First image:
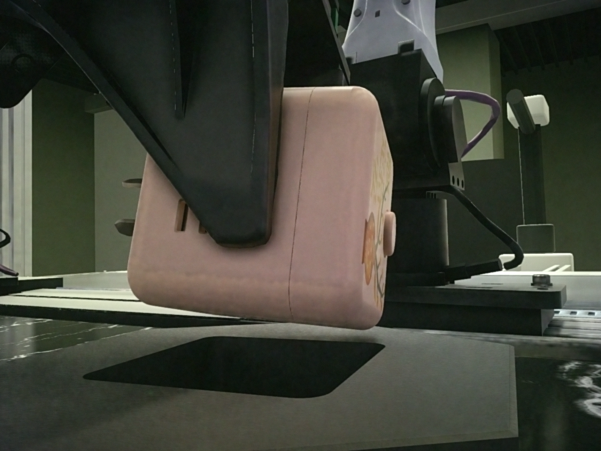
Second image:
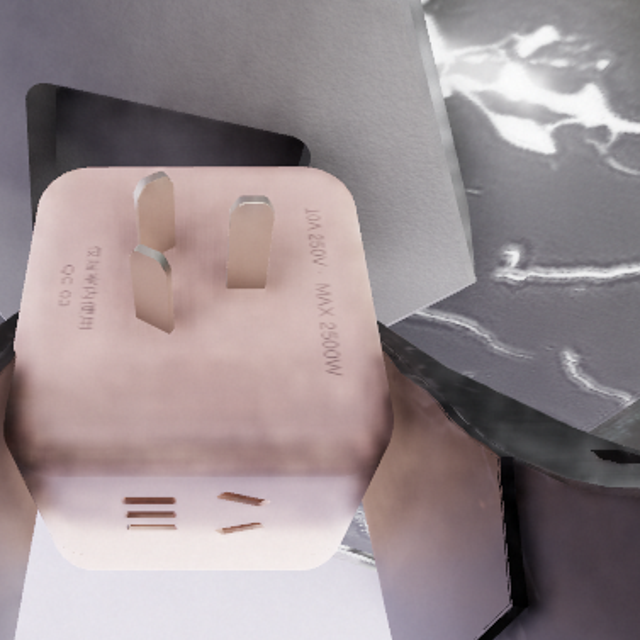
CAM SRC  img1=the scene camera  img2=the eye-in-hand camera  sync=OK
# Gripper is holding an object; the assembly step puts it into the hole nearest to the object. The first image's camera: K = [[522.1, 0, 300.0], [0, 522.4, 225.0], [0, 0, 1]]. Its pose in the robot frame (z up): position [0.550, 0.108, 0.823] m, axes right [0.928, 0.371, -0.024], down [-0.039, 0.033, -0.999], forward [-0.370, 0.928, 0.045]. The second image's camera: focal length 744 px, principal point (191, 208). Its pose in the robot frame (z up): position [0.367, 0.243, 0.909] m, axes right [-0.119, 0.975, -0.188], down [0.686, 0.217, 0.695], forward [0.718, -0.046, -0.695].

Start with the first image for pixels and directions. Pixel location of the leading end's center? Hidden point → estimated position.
(265, 318)
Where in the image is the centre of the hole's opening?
(250, 358)
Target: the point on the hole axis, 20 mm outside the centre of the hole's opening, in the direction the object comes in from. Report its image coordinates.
(248, 279)
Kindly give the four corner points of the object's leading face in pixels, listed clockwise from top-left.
(128, 302), (349, 325), (375, 331), (211, 314)
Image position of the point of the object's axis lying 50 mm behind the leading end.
(285, 146)
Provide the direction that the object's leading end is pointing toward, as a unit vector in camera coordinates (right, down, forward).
[-0.11, 0.97, -0.20]
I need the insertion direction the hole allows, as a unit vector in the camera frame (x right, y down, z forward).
[0.02, 1.00, -0.04]
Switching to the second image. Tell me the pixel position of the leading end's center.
(196, 249)
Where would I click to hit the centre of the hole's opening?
(156, 212)
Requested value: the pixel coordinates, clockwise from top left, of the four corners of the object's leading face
(65, 161), (328, 161), (297, 317), (95, 317)
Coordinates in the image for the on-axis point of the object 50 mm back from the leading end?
(197, 483)
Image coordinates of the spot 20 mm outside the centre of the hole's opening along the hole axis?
(134, 280)
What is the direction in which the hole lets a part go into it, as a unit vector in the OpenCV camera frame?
[0.19, -0.69, 0.69]
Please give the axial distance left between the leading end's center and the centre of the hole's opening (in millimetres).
9 mm
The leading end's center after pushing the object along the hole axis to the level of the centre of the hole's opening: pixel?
(203, 221)
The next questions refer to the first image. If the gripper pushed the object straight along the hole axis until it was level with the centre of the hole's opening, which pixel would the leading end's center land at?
(266, 350)
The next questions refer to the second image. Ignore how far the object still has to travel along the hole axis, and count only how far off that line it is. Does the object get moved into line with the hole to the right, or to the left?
left
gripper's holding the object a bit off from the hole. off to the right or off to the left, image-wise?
to the right
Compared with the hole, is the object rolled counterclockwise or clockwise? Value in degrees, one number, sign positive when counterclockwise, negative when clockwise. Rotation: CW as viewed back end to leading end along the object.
7
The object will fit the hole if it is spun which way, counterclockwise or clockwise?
clockwise
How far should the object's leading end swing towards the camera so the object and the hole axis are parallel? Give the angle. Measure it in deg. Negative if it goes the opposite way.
-3
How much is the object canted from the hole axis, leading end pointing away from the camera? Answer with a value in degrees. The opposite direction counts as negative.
-3
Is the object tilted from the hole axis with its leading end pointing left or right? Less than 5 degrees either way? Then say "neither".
left
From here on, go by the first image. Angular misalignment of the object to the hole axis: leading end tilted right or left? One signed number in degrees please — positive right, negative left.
-8
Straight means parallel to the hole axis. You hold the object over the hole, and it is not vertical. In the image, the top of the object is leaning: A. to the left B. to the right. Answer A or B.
B
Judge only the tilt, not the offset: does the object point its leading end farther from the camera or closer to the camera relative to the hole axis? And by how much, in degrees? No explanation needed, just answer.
closer, 8 degrees
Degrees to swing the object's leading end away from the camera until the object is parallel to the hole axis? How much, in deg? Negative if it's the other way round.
8
